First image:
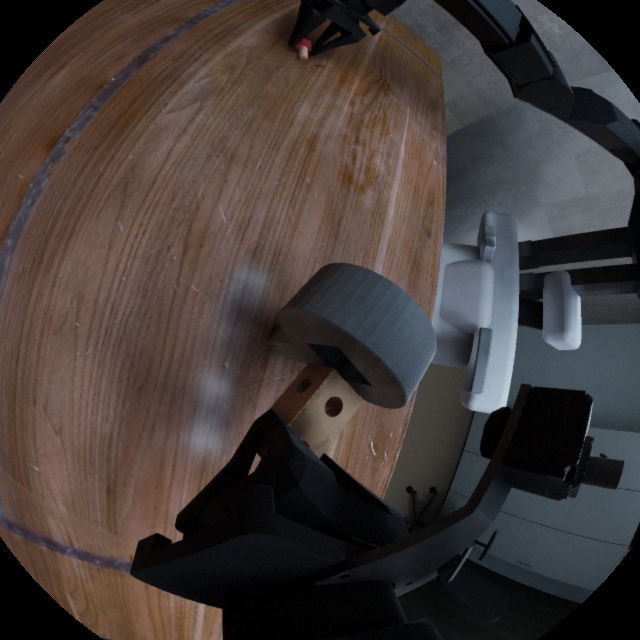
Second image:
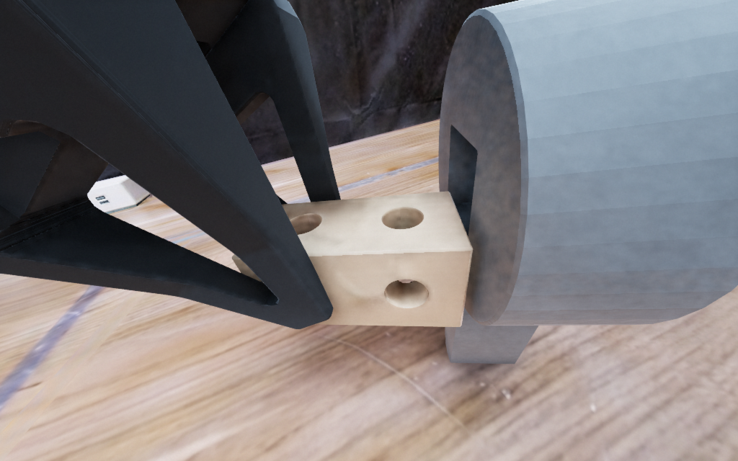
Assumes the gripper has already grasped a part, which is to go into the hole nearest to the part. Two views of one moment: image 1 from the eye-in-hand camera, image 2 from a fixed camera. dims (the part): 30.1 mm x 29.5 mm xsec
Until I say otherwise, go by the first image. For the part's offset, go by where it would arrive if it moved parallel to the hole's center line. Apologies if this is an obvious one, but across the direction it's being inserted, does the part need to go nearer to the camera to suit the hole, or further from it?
nearer
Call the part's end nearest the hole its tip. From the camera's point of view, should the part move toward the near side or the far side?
Toward the near side.
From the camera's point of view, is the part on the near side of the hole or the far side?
The far side.
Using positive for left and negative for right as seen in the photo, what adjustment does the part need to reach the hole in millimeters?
+5 mm
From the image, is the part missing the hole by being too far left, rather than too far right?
No
